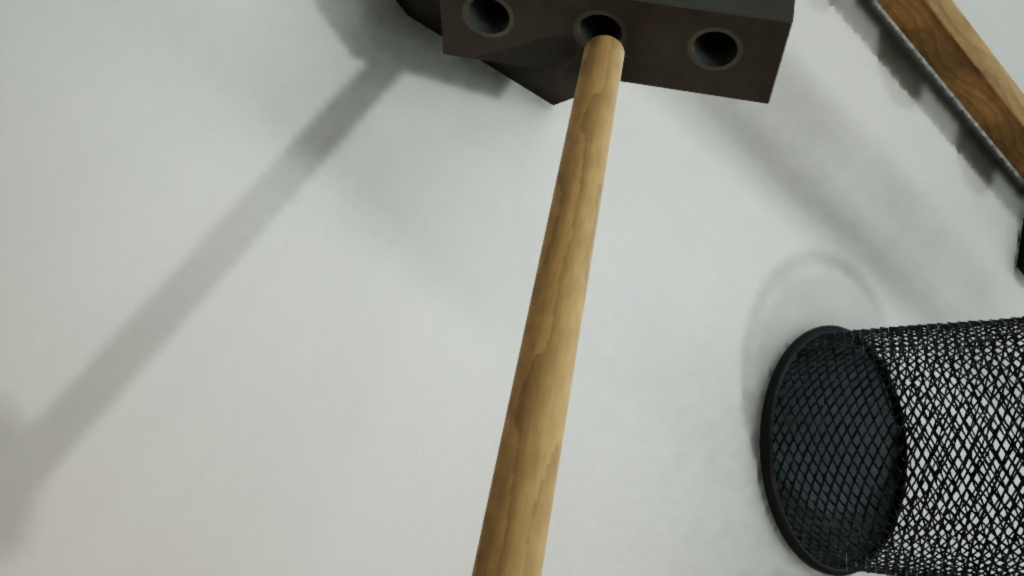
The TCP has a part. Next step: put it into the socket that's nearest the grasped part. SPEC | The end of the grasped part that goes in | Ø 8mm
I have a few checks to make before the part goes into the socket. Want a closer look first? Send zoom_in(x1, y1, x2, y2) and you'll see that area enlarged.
zoom_in(510, 0, 690, 180)
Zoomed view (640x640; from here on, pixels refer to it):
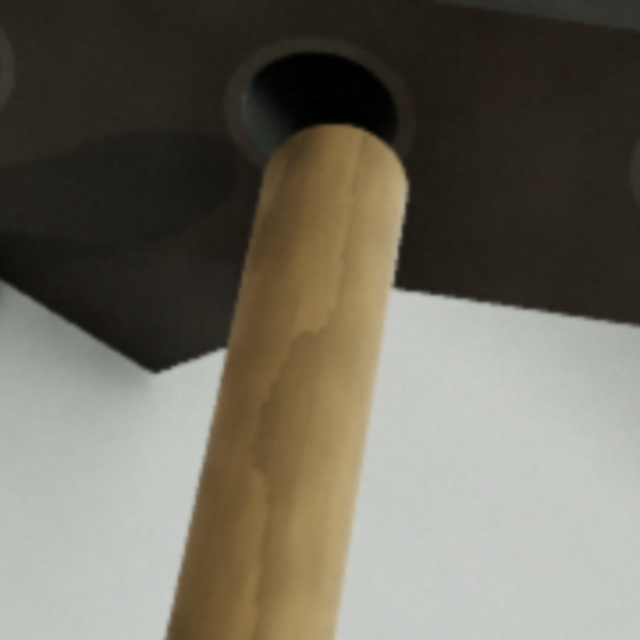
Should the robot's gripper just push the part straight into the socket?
Not yet. Swing the part's tail end 10° away from the camera, pivoting on its leading end. Move the part 1.8 mm left. Then push it straight in.
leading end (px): (336,177)
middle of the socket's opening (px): (319,115)
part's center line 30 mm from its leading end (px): (278,491)
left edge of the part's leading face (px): (267,161)
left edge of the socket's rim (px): (243,97)
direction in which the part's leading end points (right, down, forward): [0.16, -0.69, 0.71]
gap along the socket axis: 4.8 mm
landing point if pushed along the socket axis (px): (350,121)
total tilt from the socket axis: 10°
